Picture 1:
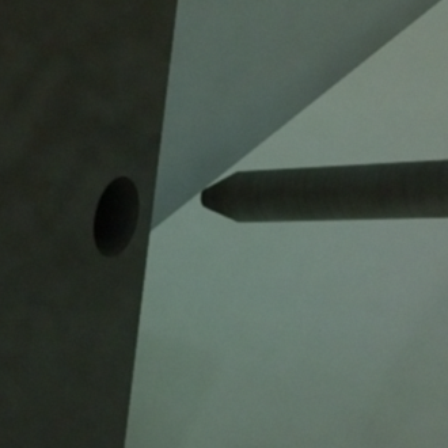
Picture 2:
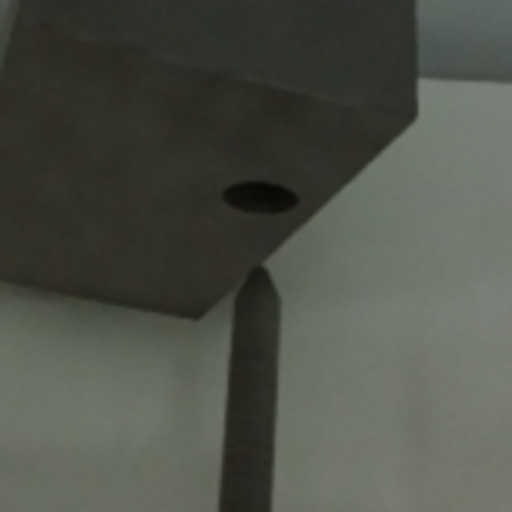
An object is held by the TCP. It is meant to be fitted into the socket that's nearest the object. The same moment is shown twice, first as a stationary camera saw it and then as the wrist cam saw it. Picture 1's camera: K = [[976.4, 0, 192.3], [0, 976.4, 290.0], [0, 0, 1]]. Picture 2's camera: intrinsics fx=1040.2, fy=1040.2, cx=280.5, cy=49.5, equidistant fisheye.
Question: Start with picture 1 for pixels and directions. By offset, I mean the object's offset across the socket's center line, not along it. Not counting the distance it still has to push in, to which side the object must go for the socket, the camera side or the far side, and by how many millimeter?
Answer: To the far side, 1.8 mm.
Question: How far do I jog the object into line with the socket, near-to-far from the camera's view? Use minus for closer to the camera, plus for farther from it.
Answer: +1.8 mm
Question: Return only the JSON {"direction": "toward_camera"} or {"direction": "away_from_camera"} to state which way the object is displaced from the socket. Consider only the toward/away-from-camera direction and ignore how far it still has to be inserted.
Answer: {"direction": "toward_camera"}
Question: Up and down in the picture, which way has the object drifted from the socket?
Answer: Up
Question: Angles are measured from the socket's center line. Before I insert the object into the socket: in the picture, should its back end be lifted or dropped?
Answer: Dropped
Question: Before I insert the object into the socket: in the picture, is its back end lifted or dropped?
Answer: Lifted
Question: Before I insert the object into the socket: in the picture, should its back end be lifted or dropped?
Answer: Dropped
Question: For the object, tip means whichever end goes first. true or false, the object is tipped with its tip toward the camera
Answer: false
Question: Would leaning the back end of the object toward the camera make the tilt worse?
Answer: Yes
